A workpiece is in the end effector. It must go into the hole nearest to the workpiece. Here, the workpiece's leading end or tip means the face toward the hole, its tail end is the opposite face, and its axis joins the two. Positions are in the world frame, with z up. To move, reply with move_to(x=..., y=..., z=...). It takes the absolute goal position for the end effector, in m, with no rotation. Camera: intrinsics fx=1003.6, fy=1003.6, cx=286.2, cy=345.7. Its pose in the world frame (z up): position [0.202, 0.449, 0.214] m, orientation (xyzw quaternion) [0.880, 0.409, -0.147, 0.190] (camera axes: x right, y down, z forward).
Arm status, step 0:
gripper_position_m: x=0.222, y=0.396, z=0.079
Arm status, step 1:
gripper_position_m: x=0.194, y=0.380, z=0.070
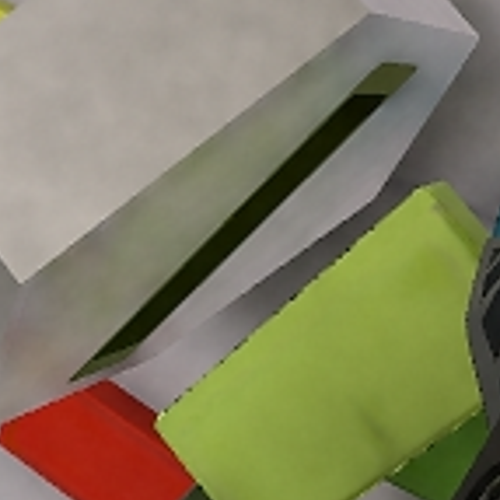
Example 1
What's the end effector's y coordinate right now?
0.380
